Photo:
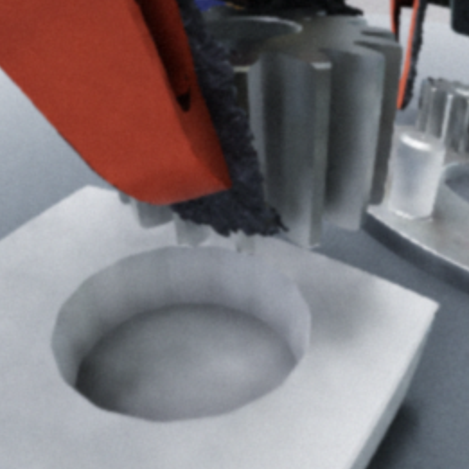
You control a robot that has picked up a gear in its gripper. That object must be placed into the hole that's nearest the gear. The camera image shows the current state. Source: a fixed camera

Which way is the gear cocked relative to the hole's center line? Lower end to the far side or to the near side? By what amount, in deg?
far side, 4°
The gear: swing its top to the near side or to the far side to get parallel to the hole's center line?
far side
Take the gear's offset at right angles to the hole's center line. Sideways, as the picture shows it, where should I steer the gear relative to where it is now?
Further left
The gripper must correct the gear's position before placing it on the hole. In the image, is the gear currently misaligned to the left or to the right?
To the right
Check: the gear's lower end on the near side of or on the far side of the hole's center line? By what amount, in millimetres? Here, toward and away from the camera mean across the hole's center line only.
far side, 12.5 mm
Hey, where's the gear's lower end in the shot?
(251, 176)
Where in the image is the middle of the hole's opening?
(178, 316)
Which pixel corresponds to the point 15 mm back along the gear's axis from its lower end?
(246, 90)
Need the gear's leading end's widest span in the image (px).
263 px
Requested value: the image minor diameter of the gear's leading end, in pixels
130 px
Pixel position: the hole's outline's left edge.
(53, 324)
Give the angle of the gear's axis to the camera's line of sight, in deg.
61°
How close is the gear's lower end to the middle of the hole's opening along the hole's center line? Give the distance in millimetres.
19.1 mm
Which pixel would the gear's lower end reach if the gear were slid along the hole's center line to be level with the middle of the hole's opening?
(250, 269)
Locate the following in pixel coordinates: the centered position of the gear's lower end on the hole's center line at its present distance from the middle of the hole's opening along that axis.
(167, 216)
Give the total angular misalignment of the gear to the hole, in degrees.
5°
